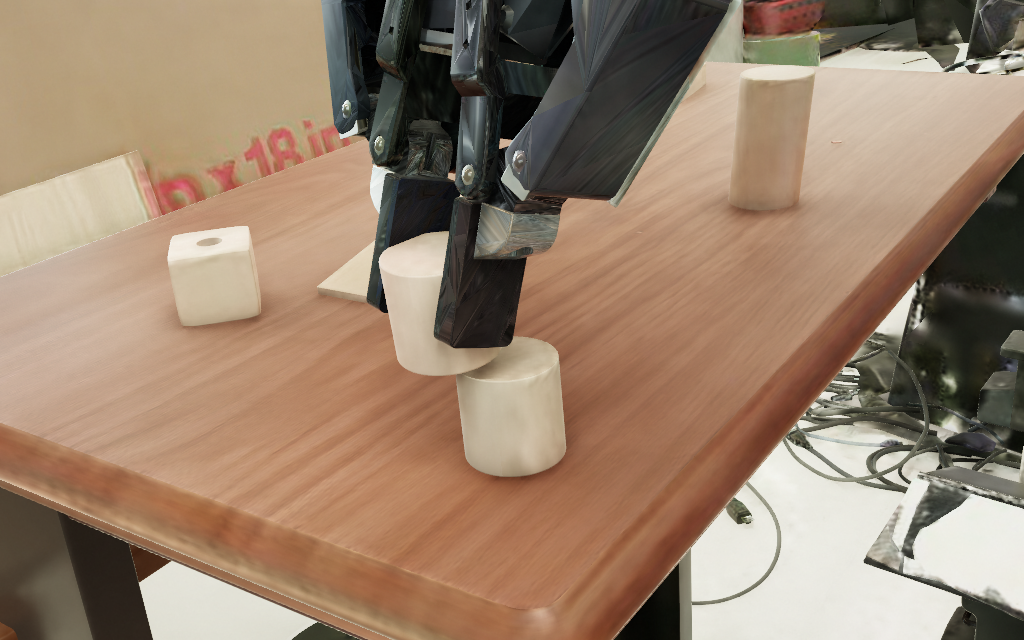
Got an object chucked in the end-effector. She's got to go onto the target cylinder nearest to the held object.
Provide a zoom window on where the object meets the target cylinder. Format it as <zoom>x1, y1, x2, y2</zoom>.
<zoom>250, 170, 570, 490</zoom>
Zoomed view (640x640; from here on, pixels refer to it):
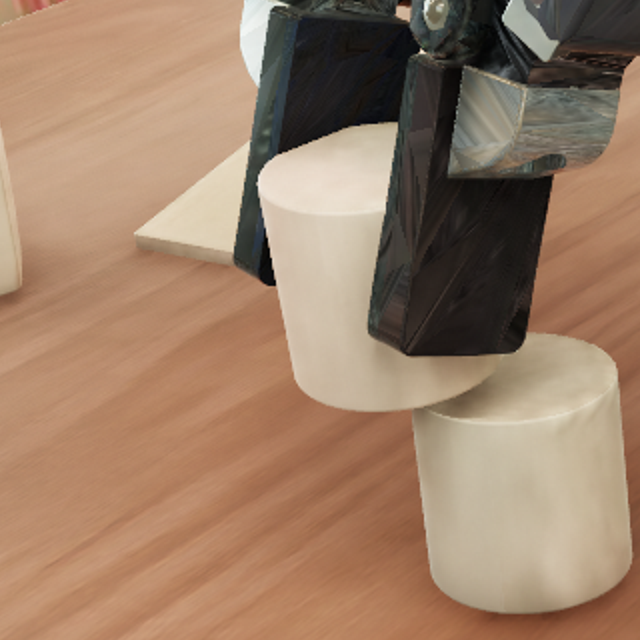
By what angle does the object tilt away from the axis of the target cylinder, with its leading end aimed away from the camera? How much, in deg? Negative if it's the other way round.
3
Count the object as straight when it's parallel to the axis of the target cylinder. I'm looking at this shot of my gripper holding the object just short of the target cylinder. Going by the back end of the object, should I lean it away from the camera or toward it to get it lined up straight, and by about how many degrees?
Away from the camera, 3°
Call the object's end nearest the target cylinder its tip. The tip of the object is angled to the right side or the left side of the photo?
It is angled to the right side.
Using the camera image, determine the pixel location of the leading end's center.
(400, 360)
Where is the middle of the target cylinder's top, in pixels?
(512, 374)
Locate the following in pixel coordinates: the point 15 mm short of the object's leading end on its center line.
(384, 262)
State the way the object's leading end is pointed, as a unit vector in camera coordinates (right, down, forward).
[0.11, 0.89, 0.45]
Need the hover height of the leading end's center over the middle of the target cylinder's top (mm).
3
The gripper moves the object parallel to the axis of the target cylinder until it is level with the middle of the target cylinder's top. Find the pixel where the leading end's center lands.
(402, 382)
